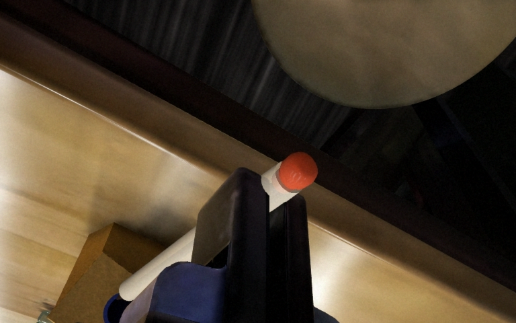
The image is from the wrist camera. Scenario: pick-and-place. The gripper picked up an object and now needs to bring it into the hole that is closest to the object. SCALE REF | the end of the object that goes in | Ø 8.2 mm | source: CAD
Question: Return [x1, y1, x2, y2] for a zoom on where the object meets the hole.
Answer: [60, 223, 160, 323]
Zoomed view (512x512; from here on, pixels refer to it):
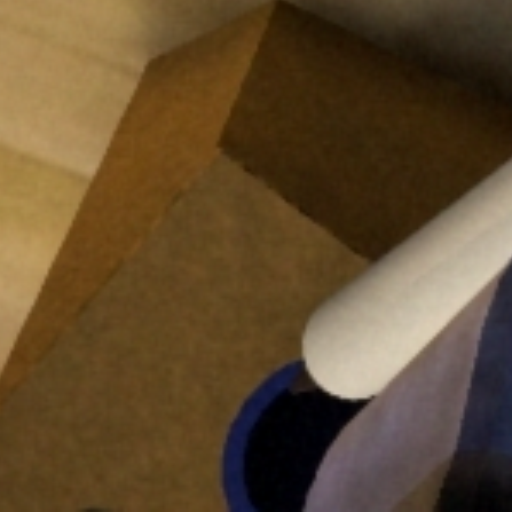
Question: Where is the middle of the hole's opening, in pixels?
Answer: (328, 457)
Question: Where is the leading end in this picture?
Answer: (293, 388)
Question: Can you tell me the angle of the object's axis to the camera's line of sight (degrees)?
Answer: 20 degrees
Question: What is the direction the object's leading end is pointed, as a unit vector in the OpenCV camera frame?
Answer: [-0.55, 0.45, 0.71]
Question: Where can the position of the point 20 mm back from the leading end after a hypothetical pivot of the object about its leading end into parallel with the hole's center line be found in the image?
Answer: (312, 394)
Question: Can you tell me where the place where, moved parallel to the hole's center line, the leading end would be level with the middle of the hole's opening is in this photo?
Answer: (290, 387)
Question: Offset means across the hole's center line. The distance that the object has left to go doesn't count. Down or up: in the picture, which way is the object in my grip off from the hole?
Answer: up
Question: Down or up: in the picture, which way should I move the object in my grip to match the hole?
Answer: down
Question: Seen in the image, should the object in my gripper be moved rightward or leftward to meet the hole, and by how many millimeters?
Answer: Rightward, 3.6 mm
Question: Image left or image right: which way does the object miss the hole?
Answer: Image left
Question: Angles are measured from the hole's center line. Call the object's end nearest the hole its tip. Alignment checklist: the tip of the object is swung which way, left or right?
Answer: left
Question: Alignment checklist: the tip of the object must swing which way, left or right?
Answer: right
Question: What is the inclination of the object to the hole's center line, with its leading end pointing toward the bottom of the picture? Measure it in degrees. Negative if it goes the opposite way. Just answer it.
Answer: 13
